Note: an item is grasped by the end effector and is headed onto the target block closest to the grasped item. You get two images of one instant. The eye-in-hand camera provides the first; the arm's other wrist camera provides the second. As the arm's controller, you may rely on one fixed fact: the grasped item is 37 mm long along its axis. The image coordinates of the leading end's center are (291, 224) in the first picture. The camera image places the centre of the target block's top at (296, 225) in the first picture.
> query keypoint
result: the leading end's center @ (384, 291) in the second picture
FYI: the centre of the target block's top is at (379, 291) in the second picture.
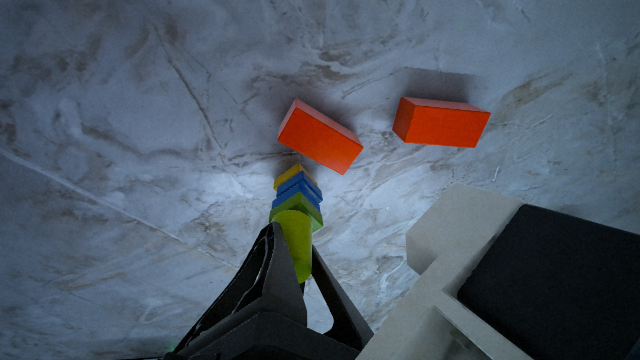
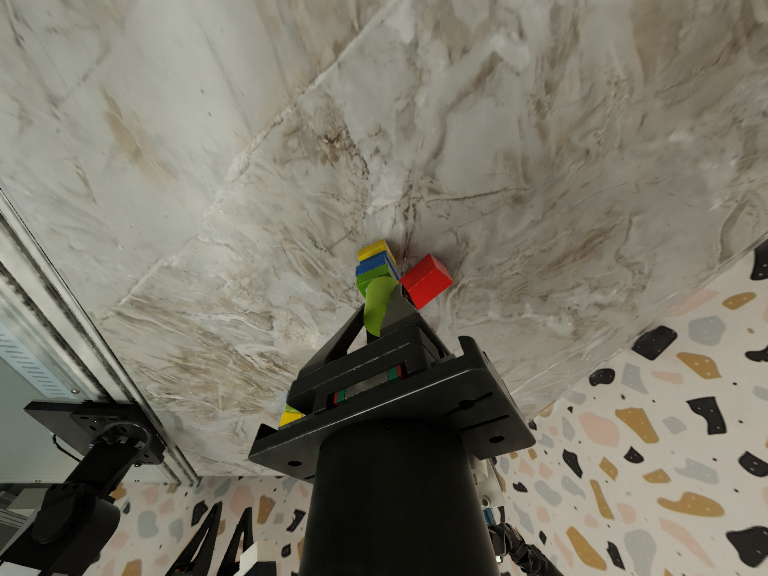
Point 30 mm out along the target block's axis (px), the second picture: (381, 317)
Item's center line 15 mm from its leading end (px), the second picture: (384, 302)

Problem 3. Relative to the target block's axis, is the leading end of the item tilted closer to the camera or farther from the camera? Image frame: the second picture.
Farther

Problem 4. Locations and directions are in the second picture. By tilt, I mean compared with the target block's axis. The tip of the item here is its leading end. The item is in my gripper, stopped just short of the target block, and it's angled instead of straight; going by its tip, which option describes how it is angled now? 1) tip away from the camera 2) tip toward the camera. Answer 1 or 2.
1

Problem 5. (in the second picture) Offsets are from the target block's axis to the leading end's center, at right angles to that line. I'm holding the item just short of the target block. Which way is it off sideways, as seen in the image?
Right.

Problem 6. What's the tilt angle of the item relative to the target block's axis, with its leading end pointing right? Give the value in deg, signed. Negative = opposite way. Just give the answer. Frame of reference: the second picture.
+4
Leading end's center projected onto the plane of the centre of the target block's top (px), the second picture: (384, 289)
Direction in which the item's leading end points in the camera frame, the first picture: [-0.01, -0.59, 0.81]
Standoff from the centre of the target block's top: 3 mm
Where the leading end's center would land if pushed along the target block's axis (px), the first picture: (291, 221)

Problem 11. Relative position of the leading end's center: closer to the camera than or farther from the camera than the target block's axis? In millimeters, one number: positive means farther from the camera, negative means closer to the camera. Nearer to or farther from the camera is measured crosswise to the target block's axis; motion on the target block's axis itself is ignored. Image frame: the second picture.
-2
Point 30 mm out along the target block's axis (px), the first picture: (296, 258)
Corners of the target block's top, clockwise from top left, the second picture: (355, 286), (387, 271), (402, 297), (372, 309)
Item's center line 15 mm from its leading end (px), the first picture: (289, 241)

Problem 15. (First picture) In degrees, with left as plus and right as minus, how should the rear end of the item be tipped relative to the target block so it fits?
-4°

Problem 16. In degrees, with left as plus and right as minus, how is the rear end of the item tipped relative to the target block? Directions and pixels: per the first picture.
+4°
